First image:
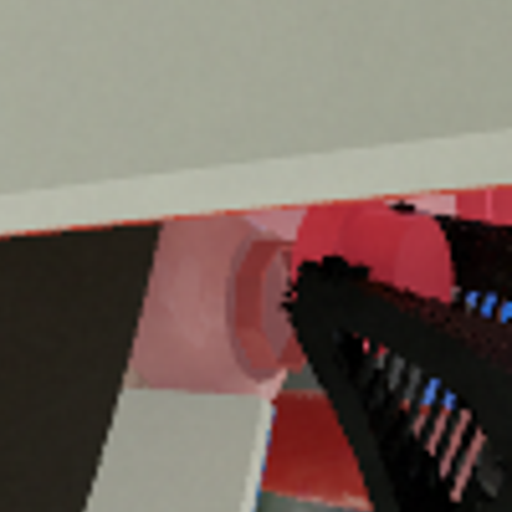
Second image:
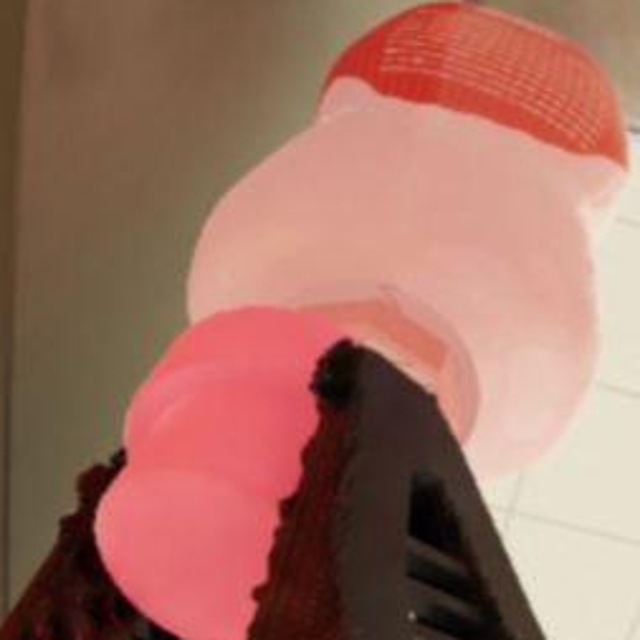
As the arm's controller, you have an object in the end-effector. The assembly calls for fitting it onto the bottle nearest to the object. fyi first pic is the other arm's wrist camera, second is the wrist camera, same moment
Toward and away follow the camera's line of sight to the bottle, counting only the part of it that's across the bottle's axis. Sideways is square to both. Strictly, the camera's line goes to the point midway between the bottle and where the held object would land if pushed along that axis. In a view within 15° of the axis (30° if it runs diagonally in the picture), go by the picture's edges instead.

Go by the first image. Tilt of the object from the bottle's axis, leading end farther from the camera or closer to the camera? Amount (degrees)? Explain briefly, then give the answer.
If it were straight, the object would be seen about 59° from end-on
It's seen about 55° from end-on
Its rear end leans 59 - 55 = 4° closer to the camera, so its leading end points farther from the camera
=> Farther, 4 deg
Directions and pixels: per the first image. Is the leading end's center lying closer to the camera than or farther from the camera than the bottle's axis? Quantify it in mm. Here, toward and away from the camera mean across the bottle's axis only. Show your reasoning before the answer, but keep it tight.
The first image: leading end at (334, 274), bottle at (291, 305)
The second image: leading end at (286, 431), bottle at (346, 417)
Let g be the gap along the axis, d the offset away from the first image's camera, and s the offset downward in the first image
s ≈ -6.8 mm
In the first image it looks 10.7 mm out along the axis: 0.84 g + 0.54 d + 0.01 s = 10.7
In the second image it looks 4.8 mm out along the axis: 0.56 g - 0.49 d + 0.67 s = 4.8
Solving: g = 14.5 mm, d = -2.6 mm
=> Closer, 2.6 mm
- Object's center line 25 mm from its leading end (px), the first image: (419, 284)
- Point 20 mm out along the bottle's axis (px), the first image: (358, 307)
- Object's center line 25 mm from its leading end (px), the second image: (213, 560)
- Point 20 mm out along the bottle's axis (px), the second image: (308, 498)
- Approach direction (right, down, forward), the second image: [0.27, -0.33, 0.90]
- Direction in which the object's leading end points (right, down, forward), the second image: [0.32, -0.40, 0.86]
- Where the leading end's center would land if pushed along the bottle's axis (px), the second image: (316, 377)
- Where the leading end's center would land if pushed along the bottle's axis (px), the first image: (285, 274)
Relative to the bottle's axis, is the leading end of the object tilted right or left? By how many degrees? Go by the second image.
Right, 1 deg
